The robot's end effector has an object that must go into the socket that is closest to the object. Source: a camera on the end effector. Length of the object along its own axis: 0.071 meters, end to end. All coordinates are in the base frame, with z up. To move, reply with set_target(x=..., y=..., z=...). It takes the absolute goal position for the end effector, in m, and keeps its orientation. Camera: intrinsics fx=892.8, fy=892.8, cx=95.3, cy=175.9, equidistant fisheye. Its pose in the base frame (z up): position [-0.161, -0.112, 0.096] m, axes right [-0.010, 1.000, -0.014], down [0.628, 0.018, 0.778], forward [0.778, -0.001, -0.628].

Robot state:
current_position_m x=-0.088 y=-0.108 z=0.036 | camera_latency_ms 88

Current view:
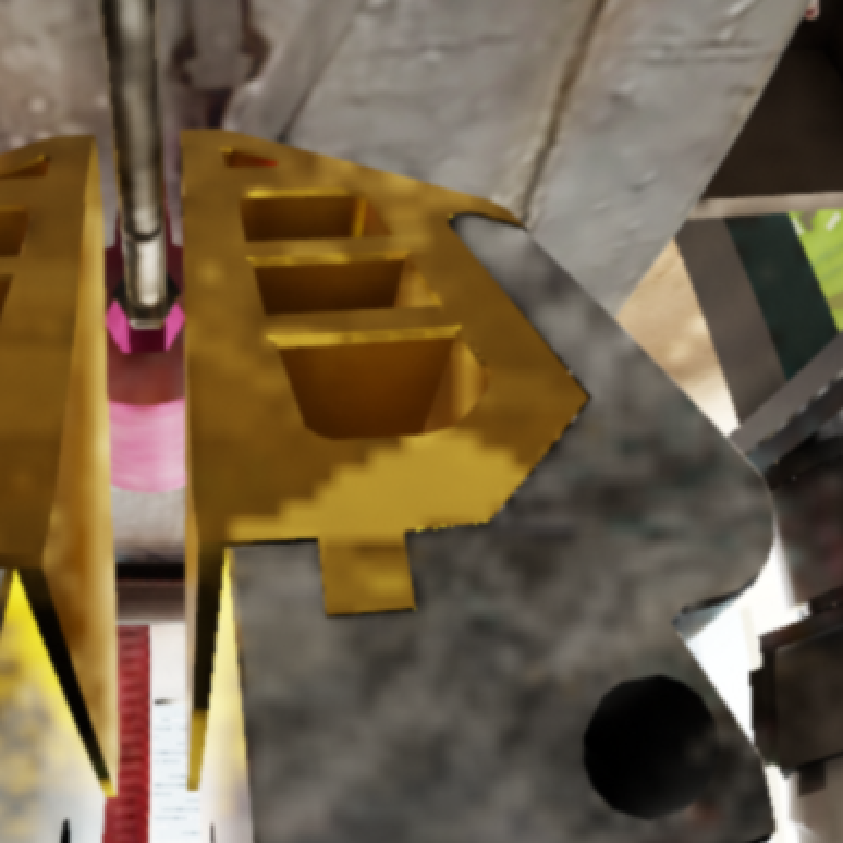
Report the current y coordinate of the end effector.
-0.108
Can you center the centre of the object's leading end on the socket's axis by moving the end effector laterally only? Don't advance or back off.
set_target(x=-0.088, y=-0.108, z=0.036)
